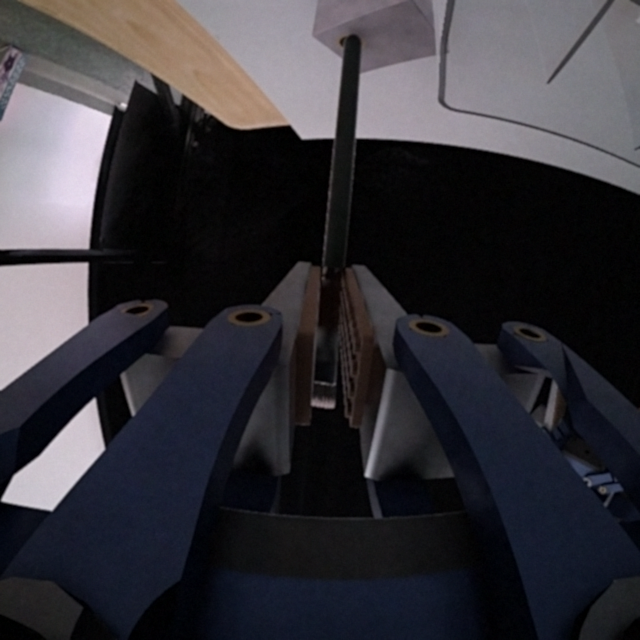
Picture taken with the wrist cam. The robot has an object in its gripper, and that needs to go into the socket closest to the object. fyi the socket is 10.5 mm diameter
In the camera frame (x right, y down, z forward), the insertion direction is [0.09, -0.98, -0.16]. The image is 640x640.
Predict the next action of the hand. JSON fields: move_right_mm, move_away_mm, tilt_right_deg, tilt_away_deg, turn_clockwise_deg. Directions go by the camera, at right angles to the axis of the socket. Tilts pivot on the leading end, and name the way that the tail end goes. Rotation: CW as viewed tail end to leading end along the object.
{"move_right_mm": -0.8, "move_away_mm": 7.5, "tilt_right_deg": 0, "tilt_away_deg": 2, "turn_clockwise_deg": 0}
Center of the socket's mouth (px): (351, 42)
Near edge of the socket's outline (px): (351, 35)
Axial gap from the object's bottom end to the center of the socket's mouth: 1.5 mm
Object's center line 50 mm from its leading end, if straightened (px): (345, 130)
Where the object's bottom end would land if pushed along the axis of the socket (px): (353, 32)
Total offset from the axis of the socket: 7.5 mm
